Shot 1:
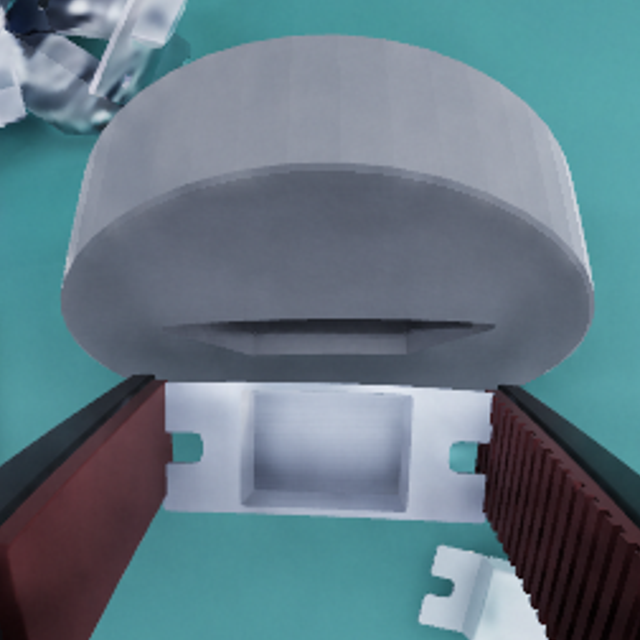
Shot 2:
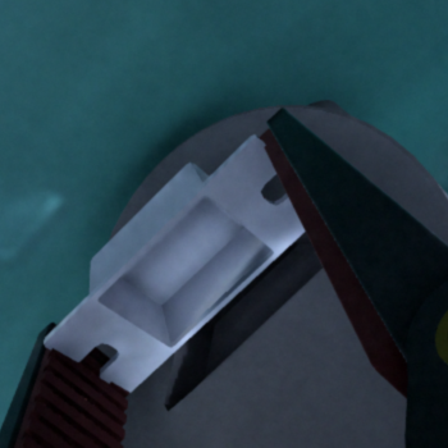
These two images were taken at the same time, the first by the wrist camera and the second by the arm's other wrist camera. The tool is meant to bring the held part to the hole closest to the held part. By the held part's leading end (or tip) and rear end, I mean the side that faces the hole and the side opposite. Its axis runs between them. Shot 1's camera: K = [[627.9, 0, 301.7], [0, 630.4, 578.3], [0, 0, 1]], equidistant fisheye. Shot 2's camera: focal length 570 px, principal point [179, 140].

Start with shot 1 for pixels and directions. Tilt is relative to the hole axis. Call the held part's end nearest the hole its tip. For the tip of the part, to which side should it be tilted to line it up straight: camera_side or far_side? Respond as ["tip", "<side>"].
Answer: ["tip", "far_side"]
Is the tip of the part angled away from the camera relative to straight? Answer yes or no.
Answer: no
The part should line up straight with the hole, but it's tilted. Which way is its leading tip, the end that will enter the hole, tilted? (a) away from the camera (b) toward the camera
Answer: b
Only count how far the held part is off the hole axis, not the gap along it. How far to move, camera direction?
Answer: 1.8 mm toward the camera.
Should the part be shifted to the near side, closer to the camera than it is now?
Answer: Yes
